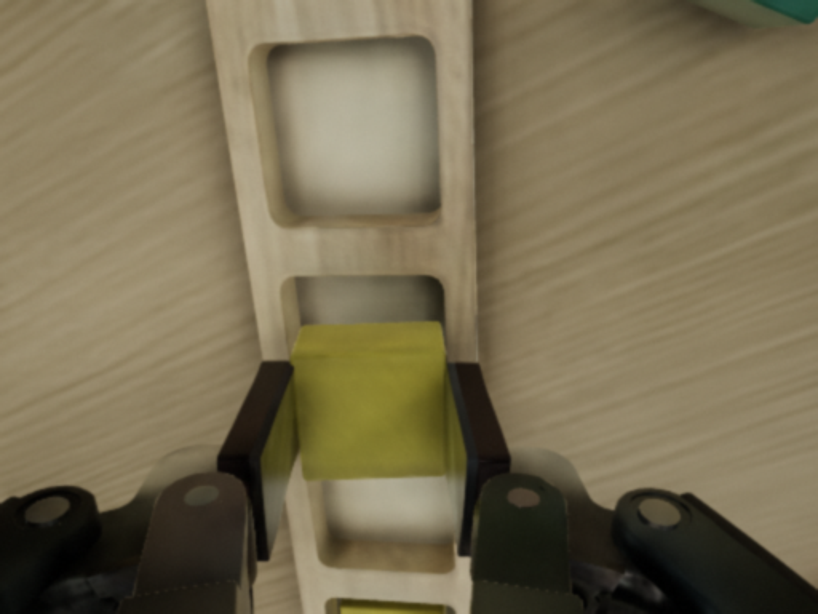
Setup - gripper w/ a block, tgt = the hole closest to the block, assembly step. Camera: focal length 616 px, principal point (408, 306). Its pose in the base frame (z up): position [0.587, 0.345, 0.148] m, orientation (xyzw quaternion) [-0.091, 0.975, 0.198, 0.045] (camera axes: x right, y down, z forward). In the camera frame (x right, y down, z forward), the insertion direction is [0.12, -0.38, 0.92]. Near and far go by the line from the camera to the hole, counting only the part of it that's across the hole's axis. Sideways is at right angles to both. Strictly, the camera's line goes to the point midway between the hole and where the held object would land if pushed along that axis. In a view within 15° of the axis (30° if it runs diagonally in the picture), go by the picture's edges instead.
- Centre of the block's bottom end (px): (374, 382)
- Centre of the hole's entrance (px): (366, 351)
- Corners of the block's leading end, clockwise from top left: (300, 323), (440, 319), (442, 436), (312, 440)
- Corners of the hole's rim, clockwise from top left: (278, 276), (444, 275), (449, 422), (297, 418)
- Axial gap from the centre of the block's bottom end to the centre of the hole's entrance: 7.5 mm
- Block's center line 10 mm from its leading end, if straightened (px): (366, 404)
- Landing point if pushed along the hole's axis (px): (379, 367)

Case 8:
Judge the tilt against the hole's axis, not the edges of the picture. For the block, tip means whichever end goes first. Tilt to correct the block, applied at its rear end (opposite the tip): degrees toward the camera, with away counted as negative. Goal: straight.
-4°

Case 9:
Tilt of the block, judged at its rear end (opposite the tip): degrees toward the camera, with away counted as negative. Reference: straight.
4°

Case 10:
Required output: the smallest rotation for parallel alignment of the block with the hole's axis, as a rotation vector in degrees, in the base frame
[-2, 8, 0]

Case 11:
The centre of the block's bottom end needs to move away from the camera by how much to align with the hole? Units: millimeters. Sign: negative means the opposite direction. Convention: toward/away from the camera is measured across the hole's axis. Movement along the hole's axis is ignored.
-2.8

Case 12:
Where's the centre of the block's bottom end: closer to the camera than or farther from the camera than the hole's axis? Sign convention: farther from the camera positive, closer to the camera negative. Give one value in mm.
2.8

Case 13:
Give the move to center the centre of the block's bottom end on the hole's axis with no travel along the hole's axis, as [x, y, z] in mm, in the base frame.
[3.8, -3.6, 0.0]

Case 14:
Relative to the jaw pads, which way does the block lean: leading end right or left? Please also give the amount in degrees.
0 degrees

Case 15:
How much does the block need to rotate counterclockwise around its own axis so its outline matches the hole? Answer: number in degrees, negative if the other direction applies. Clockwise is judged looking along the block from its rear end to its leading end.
1

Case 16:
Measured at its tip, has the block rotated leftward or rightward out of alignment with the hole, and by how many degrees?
Leftward, 7°

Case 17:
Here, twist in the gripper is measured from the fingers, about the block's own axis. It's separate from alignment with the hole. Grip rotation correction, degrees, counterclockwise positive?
-3°

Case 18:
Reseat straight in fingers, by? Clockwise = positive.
+3°

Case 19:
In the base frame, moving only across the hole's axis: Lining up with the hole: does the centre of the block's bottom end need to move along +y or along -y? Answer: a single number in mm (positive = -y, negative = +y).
3.6
